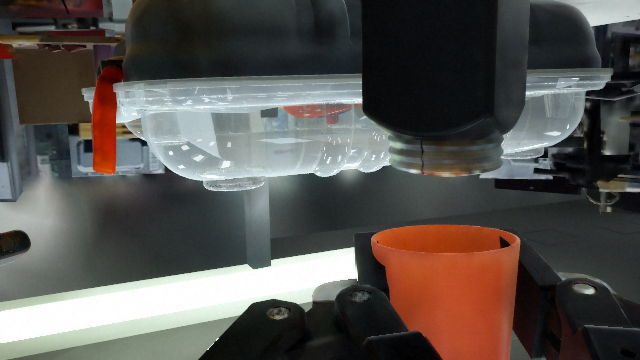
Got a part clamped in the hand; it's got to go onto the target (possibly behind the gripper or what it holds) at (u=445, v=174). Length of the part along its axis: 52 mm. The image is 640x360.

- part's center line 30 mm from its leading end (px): [446, 340]
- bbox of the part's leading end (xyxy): [371, 223, 520, 251]
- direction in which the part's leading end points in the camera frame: [-0.05, -1.00, -0.08]
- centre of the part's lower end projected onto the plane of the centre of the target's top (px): [444, 175]
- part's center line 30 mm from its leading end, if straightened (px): [441, 336]

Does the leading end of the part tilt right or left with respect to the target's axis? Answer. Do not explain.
left

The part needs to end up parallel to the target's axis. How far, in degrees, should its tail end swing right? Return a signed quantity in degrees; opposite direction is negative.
-3

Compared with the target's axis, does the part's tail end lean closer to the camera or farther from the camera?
closer

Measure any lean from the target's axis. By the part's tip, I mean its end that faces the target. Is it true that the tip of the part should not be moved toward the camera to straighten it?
No

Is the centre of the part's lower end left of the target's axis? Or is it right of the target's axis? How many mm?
0 mm
